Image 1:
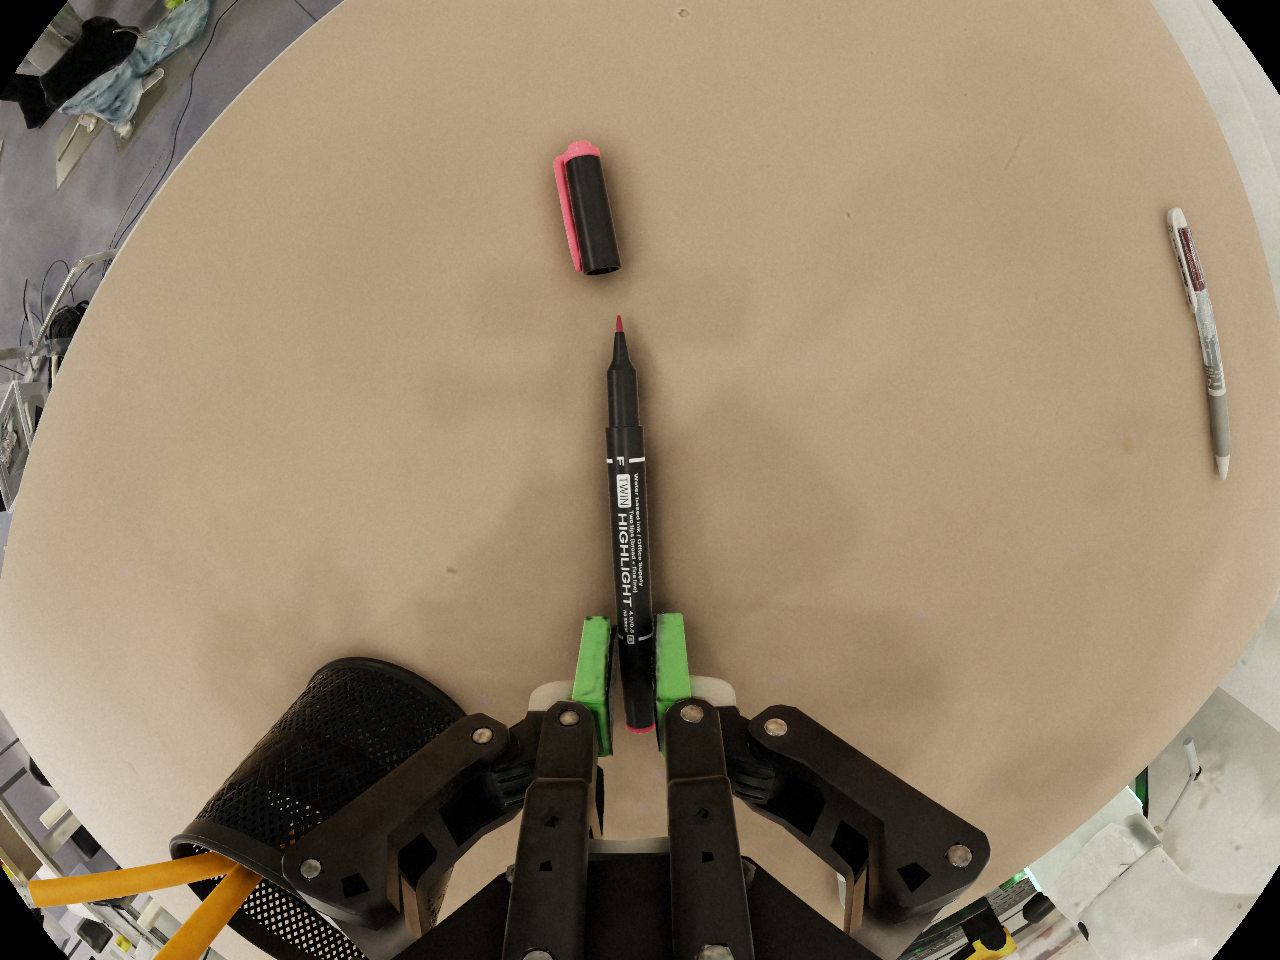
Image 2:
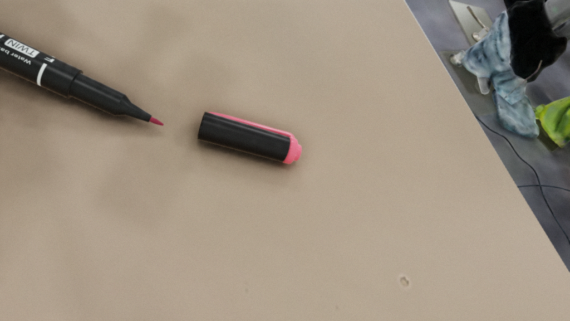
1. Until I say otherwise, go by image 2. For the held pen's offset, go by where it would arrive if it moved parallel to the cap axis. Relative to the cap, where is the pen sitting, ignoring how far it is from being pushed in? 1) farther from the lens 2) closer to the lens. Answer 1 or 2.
1

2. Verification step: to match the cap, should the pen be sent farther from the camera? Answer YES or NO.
NO

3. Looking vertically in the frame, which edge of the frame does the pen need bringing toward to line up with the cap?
The top edge

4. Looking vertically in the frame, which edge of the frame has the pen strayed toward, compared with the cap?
The bottom edge

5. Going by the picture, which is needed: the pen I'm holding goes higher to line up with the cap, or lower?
higher

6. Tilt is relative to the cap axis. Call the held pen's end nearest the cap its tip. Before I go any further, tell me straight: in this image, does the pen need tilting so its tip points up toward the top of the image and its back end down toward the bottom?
Yes

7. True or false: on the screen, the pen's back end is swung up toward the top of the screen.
True

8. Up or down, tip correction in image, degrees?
Up 10°
